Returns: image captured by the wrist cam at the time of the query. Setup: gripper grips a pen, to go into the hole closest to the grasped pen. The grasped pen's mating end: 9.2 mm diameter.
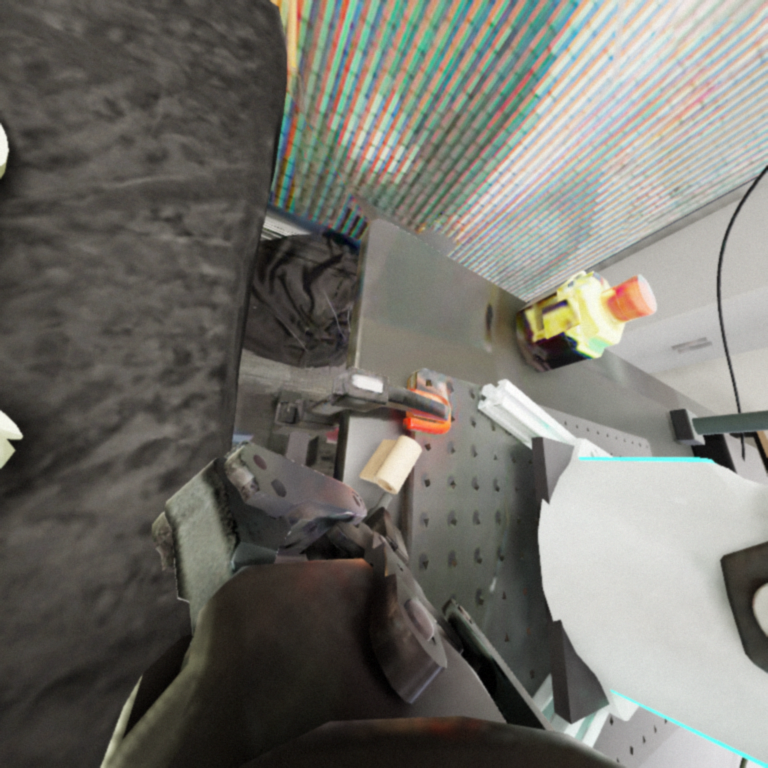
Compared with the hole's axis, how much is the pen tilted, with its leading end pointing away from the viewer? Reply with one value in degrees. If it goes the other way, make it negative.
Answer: +6

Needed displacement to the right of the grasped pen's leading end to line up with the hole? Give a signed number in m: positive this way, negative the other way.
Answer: -0.0044

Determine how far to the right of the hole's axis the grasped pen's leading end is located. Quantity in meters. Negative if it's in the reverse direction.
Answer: +0.0044

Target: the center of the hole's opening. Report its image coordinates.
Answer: (384, 485)

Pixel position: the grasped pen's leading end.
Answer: (387, 495)

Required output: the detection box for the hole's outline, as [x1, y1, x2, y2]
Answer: [377, 480, 391, 490]

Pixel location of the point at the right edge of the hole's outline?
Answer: (391, 490)

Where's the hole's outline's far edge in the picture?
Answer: (383, 487)

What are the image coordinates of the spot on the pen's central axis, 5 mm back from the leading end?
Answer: (383, 502)

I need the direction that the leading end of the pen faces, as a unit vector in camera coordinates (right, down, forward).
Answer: [0.50, -0.61, 0.61]

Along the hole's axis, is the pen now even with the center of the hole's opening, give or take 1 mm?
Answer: no

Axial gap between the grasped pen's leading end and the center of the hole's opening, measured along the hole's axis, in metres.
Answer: 0.0043 m

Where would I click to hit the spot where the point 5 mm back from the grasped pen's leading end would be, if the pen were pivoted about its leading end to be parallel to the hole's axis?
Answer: (383, 502)

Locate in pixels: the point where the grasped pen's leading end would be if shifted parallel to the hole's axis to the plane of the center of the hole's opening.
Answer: (391, 488)

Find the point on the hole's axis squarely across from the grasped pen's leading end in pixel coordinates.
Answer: (381, 491)
